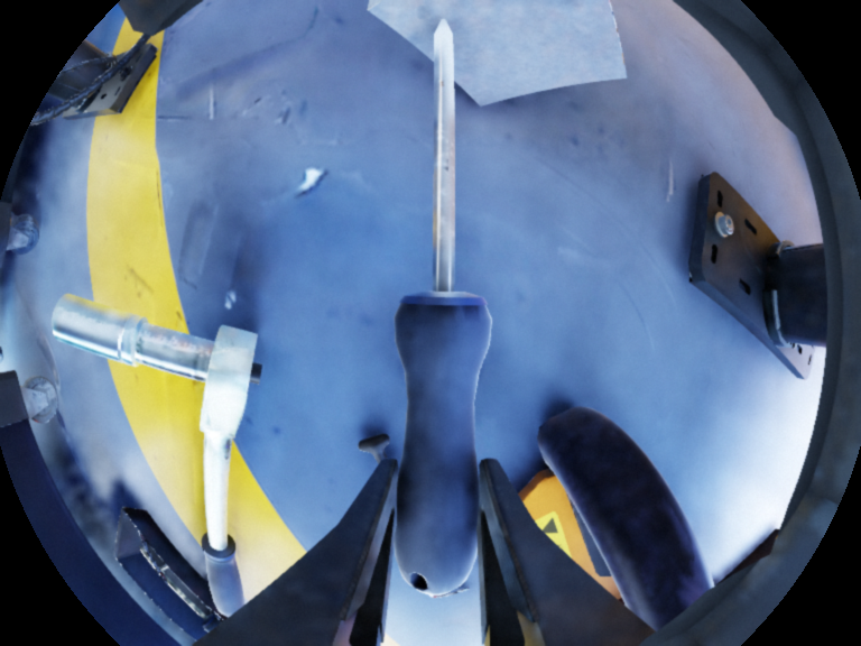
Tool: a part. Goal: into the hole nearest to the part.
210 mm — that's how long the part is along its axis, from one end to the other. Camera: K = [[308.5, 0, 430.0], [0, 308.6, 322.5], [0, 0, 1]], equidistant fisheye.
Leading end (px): (443, 20)
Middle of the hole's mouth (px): (424, 12)
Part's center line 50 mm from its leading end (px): (443, 135)
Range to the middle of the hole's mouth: 12.0 cm
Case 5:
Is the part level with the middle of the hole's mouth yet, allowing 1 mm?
Yes
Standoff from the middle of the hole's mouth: 0 mm
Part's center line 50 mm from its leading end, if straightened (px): (444, 129)
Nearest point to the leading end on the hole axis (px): (424, 12)
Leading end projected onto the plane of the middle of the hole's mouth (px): (443, 19)
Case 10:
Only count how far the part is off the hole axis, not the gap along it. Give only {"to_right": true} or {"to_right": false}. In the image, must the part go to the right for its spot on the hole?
{"to_right": false}
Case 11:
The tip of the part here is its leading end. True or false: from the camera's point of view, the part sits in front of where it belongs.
False
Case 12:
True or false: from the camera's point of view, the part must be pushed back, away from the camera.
False
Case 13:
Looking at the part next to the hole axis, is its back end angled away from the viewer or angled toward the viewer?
Away
